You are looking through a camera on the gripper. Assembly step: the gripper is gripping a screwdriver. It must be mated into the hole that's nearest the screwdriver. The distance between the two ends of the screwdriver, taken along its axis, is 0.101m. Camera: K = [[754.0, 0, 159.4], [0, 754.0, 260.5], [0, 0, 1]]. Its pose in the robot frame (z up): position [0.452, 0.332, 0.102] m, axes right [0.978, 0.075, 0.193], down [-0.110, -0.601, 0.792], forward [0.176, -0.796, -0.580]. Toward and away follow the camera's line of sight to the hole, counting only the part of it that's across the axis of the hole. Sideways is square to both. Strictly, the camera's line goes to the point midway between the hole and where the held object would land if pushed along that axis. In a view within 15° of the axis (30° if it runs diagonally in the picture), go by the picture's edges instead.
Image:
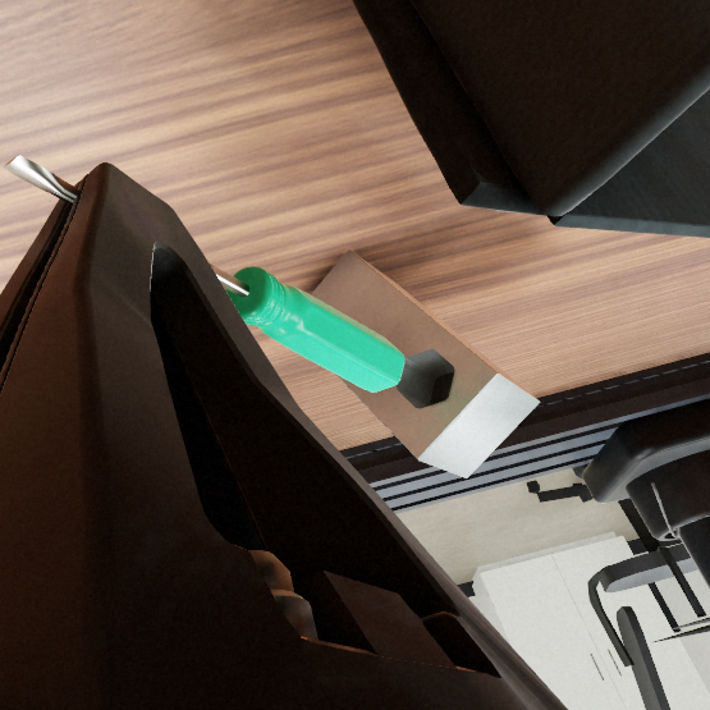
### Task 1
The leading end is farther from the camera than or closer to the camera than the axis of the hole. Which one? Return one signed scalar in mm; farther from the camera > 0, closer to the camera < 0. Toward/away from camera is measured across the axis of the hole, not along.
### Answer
-1.7
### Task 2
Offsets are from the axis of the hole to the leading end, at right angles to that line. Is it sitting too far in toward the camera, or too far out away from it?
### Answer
Too far in toward the camera
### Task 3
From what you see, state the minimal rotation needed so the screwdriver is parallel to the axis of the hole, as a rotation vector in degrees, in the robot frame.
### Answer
[0, 0, 0]
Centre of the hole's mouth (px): (425, 378)
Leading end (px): (384, 368)
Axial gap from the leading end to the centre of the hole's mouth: 21.4 mm
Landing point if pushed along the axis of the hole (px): (426, 391)
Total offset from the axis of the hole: 3.0 mm
